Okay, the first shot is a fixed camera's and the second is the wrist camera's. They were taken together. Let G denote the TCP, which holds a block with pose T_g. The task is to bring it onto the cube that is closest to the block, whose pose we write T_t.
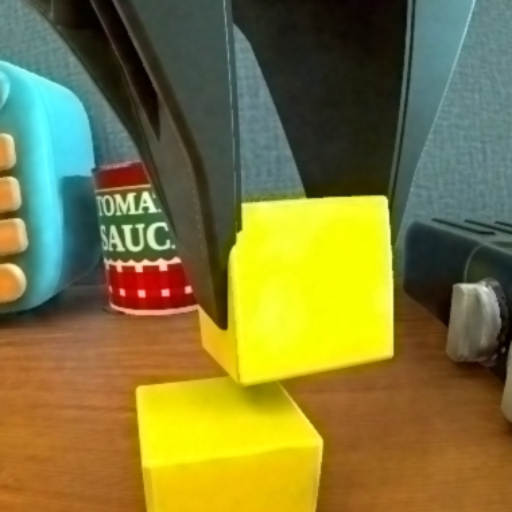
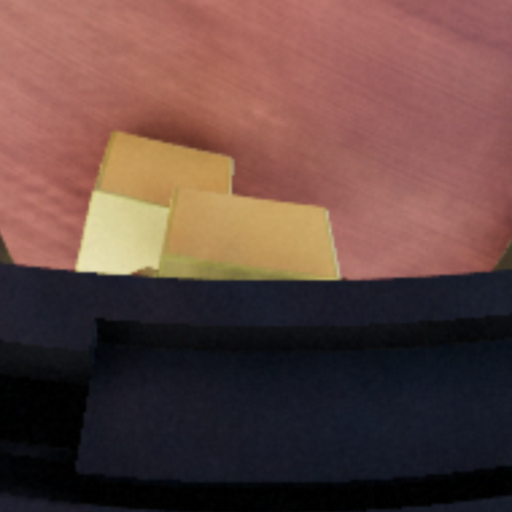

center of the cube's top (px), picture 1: (218, 409)
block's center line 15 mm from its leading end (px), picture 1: (286, 277)
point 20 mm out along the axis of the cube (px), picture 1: (214, 299)

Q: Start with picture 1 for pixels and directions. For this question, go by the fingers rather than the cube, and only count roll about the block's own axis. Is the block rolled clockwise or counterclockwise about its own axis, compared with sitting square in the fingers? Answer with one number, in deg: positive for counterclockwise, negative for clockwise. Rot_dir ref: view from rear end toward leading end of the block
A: -8

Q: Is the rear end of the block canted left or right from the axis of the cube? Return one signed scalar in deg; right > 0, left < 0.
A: -3

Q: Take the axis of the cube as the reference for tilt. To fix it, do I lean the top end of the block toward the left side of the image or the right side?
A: Right side
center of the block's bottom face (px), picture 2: (238, 257)
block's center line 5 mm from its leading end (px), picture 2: (238, 269)
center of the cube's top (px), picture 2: (148, 261)
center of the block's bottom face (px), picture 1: (291, 353)
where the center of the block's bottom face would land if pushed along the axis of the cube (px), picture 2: (237, 243)
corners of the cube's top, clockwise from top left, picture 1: (133, 384), (271, 369), (327, 439), (141, 465)

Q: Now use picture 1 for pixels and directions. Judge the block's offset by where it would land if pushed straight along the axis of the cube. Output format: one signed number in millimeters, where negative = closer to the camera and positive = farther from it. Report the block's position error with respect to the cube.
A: 14

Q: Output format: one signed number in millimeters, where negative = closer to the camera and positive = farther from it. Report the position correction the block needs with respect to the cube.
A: -14

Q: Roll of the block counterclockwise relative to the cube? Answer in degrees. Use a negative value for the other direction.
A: 4
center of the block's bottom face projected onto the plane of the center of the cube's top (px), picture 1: (290, 378)
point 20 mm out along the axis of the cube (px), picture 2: (138, 319)
